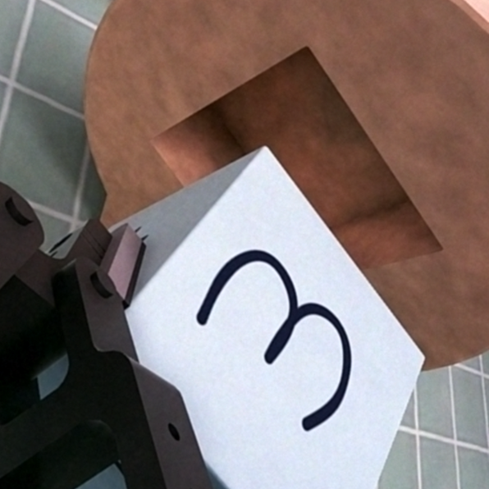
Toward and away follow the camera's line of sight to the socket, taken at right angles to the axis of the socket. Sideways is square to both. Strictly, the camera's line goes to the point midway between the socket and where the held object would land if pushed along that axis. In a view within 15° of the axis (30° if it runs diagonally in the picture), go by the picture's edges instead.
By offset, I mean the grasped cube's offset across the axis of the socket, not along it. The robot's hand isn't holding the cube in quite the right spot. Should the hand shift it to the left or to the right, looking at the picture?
It should shift it to the left.

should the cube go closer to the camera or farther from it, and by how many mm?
closer to the camera, 6.5 mm

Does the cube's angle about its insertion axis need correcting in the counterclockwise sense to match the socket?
No.

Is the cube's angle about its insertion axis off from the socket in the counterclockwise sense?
Yes.
